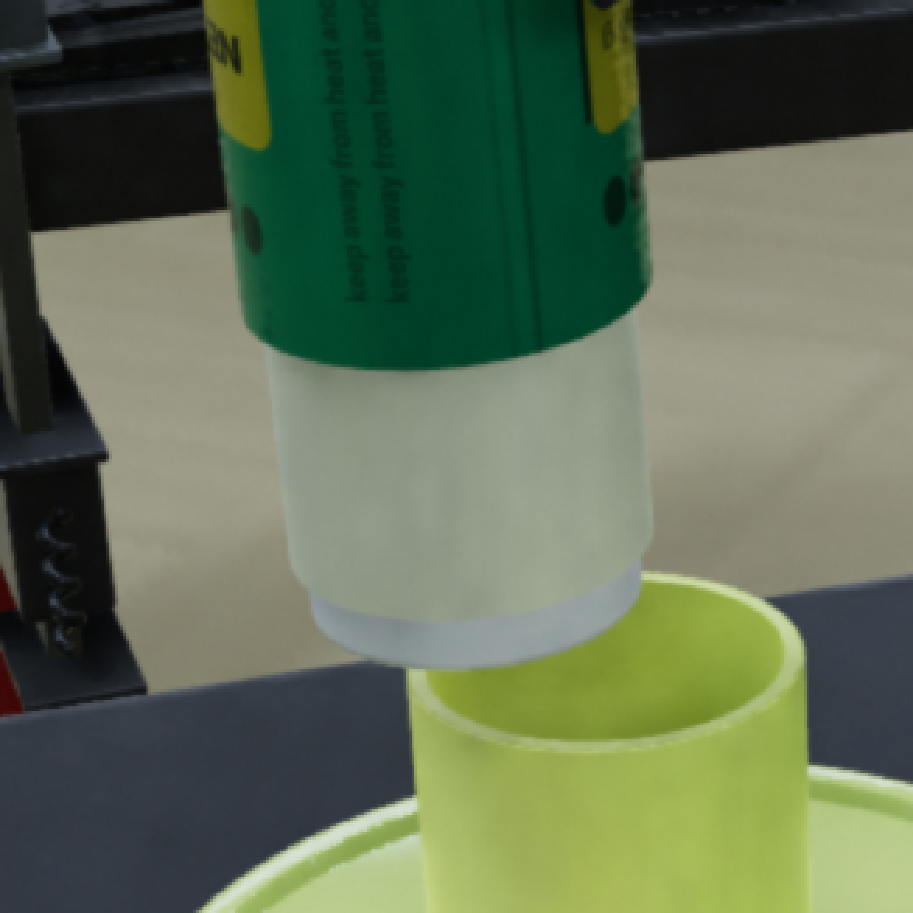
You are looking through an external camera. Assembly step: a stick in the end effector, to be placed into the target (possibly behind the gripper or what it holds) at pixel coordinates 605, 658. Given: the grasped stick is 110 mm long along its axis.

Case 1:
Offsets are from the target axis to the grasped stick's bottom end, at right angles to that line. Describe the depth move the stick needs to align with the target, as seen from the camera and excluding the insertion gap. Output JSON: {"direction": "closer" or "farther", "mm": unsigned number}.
{"direction": "farther", "mm": 7.6}

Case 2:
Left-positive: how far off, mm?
9.4 mm

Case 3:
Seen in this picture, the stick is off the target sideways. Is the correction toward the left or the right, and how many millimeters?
Toward the right, 9.4 mm

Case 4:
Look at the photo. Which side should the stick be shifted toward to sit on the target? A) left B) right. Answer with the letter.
B
